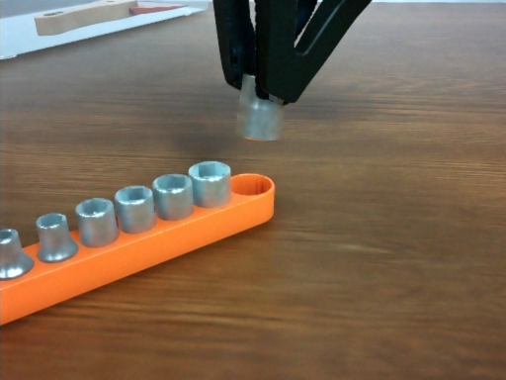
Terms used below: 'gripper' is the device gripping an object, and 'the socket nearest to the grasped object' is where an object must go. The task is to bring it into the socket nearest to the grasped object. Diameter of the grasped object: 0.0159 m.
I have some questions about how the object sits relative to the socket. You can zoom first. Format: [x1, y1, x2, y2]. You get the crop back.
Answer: [180, 70, 350, 240]
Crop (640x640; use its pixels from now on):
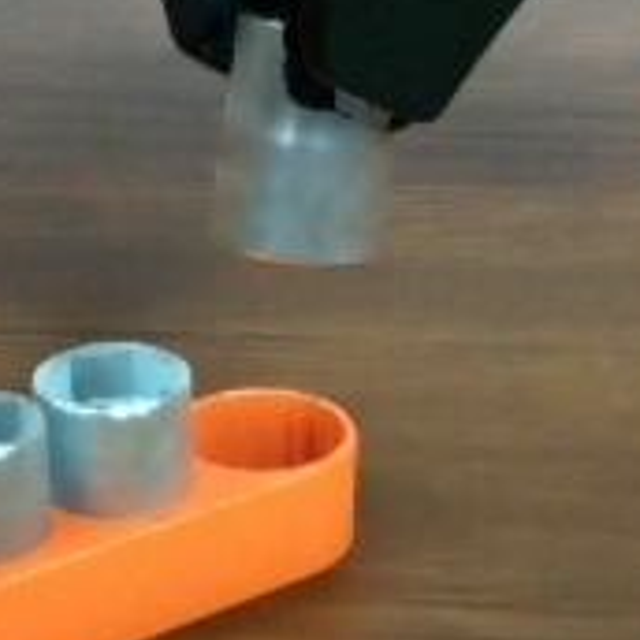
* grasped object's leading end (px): (293, 249)
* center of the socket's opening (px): (262, 429)
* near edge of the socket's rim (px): (261, 470)
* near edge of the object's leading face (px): (296, 266)
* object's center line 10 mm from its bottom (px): (308, 140)
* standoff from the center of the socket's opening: 17.9 mm
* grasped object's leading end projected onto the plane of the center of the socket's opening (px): (293, 421)
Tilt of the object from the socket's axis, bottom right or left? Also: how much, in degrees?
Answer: left, 8 deg
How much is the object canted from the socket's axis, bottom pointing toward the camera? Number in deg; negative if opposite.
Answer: 11
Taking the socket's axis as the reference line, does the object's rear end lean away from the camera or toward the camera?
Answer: away
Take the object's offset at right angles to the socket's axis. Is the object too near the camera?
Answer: No
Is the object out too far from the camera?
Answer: Yes
